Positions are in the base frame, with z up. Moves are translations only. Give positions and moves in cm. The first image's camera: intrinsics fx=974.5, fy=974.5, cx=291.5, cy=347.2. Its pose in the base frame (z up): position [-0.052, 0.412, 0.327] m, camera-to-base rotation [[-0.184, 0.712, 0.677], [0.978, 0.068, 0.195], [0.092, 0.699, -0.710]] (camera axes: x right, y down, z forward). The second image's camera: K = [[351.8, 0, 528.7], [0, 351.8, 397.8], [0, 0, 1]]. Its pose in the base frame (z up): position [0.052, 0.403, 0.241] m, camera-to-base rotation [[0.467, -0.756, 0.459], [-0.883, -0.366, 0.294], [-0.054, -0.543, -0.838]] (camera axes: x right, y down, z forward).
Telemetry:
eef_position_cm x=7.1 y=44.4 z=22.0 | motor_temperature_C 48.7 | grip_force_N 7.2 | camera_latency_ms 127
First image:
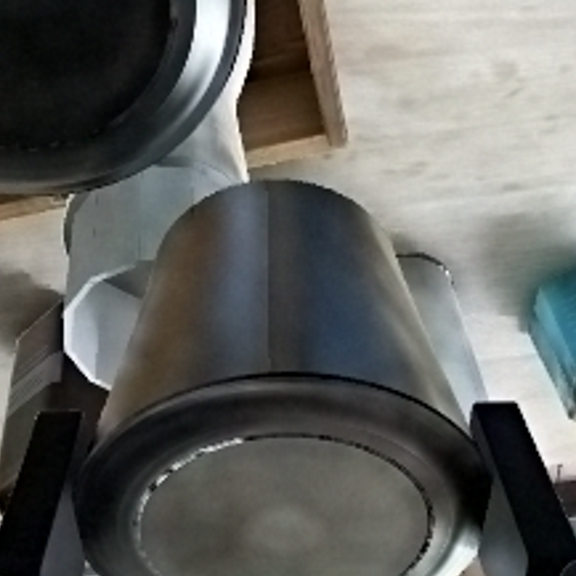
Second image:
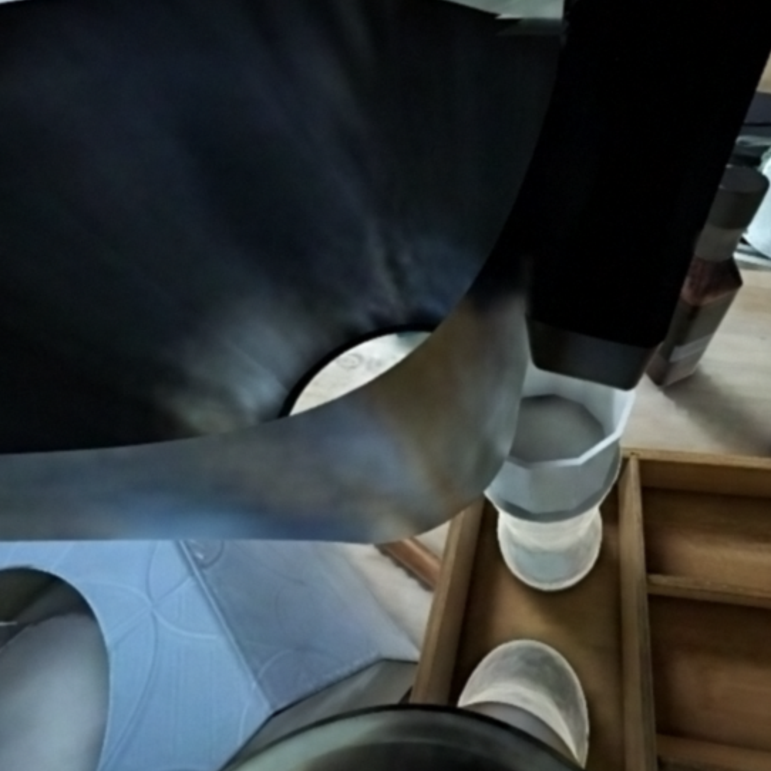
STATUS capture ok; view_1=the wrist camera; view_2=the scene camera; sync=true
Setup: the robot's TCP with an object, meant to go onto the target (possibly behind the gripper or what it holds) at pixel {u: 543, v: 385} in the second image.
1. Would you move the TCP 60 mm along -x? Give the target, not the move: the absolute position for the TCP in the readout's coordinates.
x=1.1 y=44.4 z=22.0
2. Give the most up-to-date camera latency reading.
127 ms
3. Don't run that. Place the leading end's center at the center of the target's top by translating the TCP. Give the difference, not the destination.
x=2.5 y=-2.0 z=-0.9
